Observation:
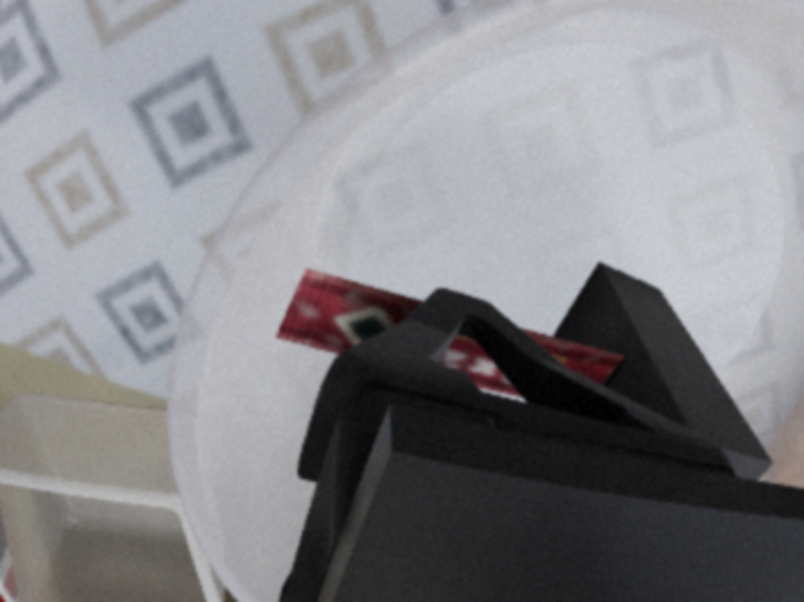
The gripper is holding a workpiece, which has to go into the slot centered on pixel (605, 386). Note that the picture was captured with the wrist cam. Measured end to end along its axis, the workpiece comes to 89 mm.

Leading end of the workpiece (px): (601, 384)
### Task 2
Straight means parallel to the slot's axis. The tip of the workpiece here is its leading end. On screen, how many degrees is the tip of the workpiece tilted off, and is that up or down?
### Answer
5°, up
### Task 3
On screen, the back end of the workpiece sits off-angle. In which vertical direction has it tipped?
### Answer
Down
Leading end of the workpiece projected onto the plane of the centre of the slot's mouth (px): (623, 392)
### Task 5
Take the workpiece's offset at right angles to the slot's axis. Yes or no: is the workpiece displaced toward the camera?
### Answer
Yes
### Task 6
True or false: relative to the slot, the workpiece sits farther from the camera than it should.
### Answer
False
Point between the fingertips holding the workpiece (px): (447, 345)
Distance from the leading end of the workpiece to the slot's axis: 10.9 mm
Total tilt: 5°
